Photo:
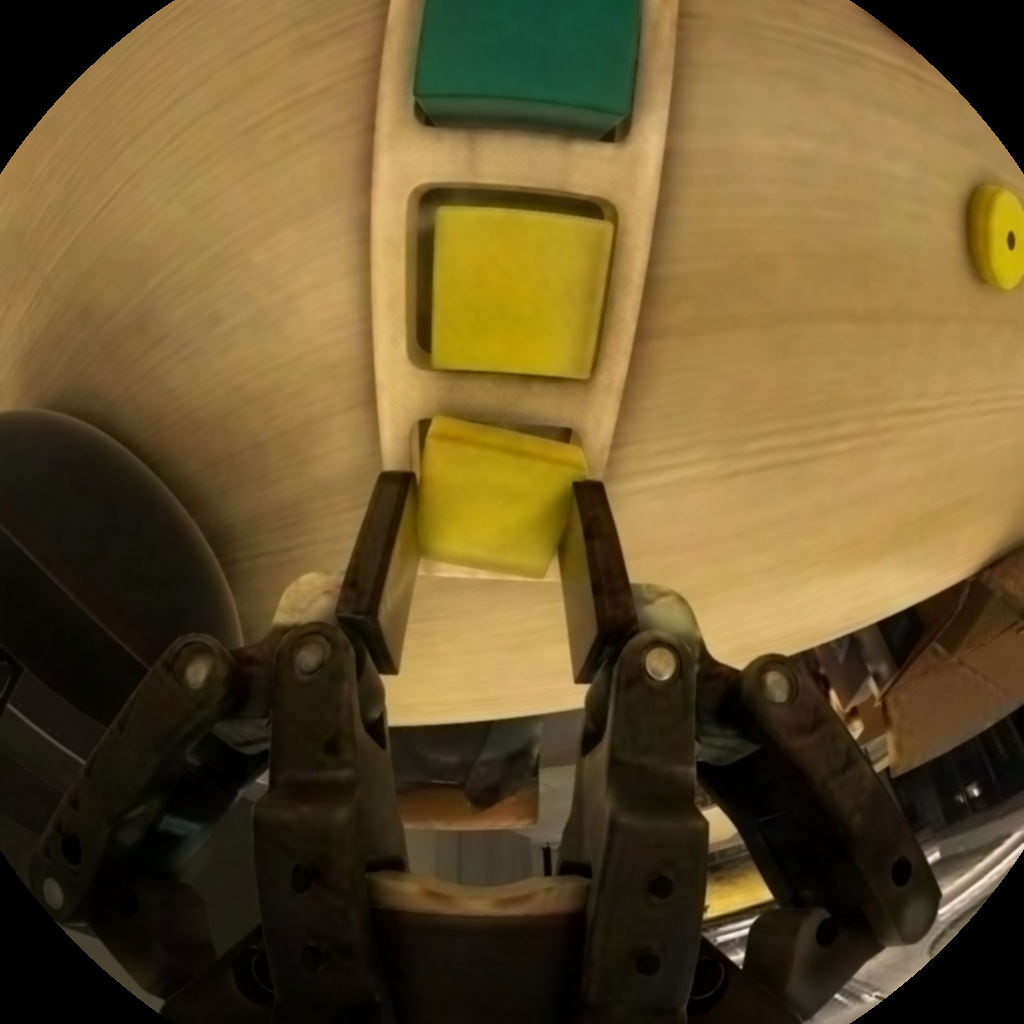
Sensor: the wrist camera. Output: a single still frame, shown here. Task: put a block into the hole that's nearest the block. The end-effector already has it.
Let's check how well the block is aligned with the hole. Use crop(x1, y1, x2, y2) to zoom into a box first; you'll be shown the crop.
crop(340, 250, 670, 580)
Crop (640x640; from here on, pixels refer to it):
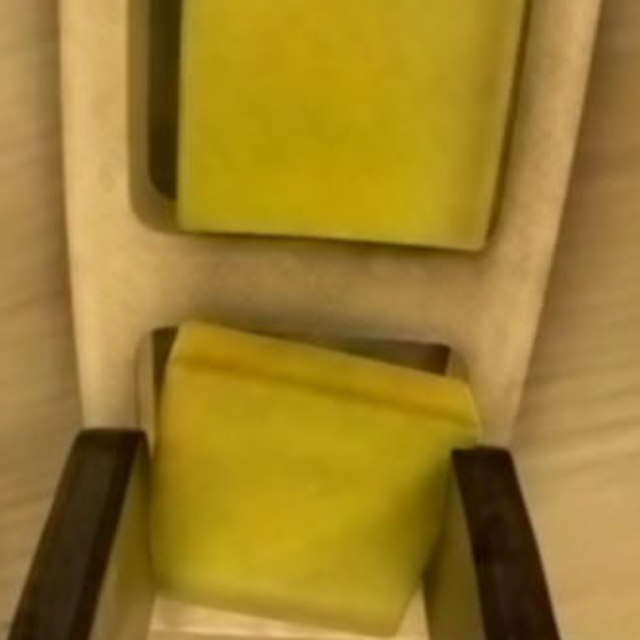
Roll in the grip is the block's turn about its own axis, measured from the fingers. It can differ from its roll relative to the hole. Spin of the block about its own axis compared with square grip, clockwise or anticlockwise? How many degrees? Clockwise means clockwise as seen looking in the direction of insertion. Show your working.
Across its leading end, its midline runs from (162, 437) to (426, 491)
Square in the fingers, that would run from (161, 459) to (432, 470)
So it's rolled about 11° clockwise
So: 11 degrees clockwise
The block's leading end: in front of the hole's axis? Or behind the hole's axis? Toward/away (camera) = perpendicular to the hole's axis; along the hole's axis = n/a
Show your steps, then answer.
Leading end at (297, 464), hole at (294, 473)
Gap along the axis ≈ 5.0 mm
Pushed straight in, it lands at (297, 441)
Its miss has a component of 31.7 px toward the viewer
Scale that way ≈ 6.54 px/mm
Offset = 31.7 / 6.54 = 4.8 mm
So: in front
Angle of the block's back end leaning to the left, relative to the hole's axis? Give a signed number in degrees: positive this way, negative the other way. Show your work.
Leading end at (297, 464)
10 mm back along its center line: (294, 515)
If it were straight, that would be at (295, 517)
The difference has a component of 1.2 px to the left
At about 9.15 px/mm, that's 1.2 / 9.15 = 0.1 mm
Its back end leans asin(0.1 / 10) = 1° that way, so its leading end points to the right
So: 1
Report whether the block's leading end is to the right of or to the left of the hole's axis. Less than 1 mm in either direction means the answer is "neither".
neither
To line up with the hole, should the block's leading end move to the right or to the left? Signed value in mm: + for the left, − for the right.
0.3
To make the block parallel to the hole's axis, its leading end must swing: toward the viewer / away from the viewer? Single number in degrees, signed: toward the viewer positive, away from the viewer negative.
1
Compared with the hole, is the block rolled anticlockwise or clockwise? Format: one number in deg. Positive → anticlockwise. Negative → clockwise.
-9
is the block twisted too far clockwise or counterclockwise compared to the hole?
clockwise
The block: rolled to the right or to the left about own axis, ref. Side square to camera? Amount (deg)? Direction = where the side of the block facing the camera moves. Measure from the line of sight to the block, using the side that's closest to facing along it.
10 degrees right
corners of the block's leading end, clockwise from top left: (183, 315), (470, 379), (389, 585), (147, 540)
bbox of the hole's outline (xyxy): [132, 326, 473, 591]
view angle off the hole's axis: 36 degrees
